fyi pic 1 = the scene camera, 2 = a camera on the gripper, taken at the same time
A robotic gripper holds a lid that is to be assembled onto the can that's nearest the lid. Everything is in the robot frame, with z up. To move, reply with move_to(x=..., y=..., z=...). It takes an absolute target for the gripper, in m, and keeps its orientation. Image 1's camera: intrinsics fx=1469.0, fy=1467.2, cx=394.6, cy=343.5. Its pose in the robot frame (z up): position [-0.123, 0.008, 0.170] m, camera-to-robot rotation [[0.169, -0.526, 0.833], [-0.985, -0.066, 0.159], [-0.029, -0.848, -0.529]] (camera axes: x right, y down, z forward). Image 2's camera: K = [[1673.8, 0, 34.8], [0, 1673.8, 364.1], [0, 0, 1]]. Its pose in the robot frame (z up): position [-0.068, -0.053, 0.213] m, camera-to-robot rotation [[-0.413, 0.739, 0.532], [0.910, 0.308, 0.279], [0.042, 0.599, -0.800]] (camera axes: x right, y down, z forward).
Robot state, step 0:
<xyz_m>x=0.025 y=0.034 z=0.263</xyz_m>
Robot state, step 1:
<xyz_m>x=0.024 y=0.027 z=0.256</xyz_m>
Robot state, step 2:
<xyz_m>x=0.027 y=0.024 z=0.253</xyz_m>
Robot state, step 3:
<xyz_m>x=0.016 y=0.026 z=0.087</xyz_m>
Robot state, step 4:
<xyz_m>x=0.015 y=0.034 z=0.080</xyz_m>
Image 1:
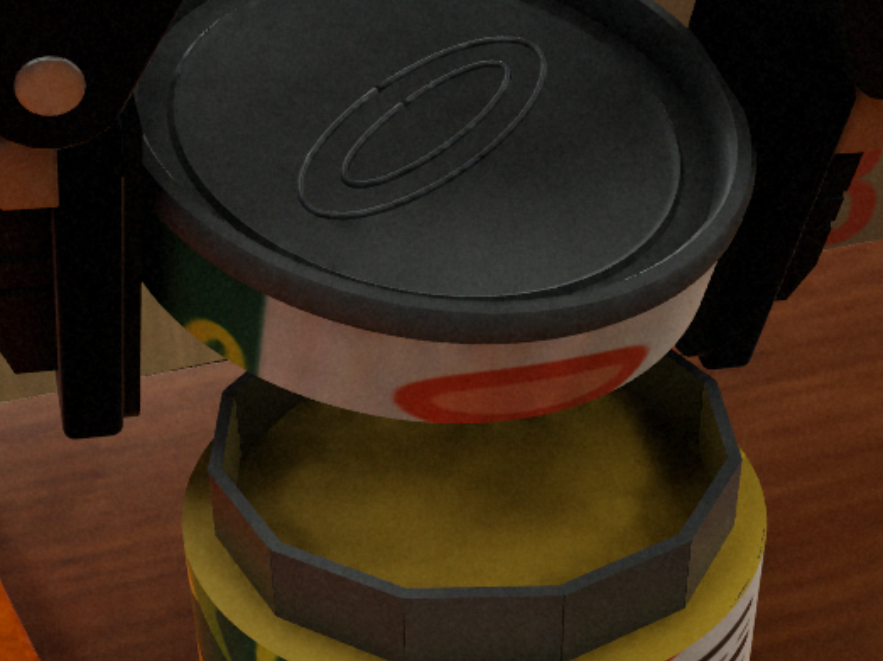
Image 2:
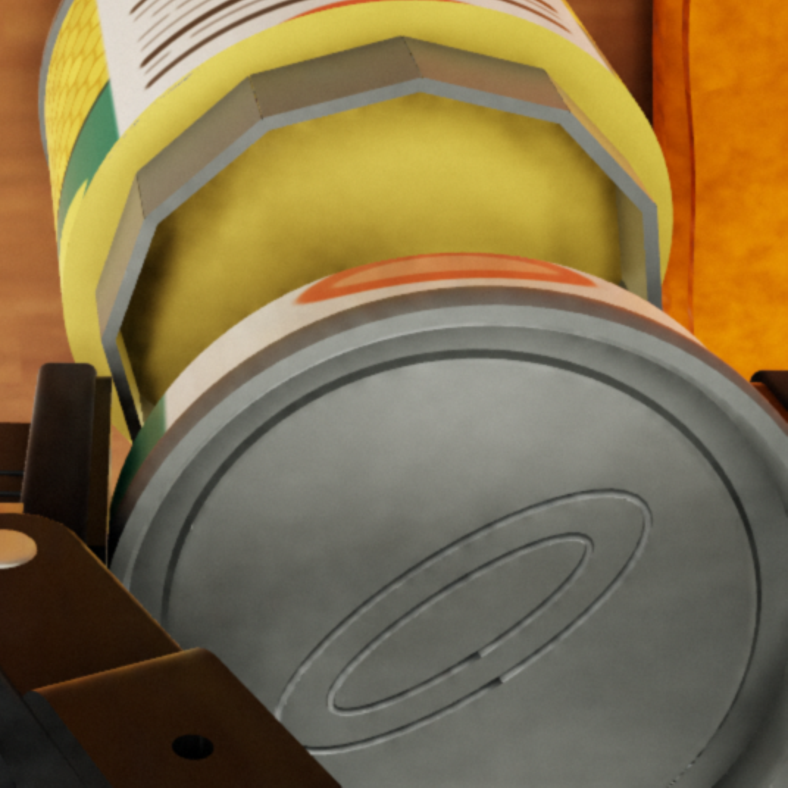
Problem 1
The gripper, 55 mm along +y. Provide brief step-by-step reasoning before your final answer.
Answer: Now at x=0.015 y=0.034 z=0.080
Move by x=0.000 y=0.055 z=0.000
x: 0.015 + 0.000 = 0.015
y: 0.034 + 0.055 = 0.089
z: 0.080 + 0.000 = 0.080
Answer: move_to(x=0.015, y=0.089, z=0.080)
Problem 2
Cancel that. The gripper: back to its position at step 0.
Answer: move_to(x=0.025, y=0.034, z=0.263)
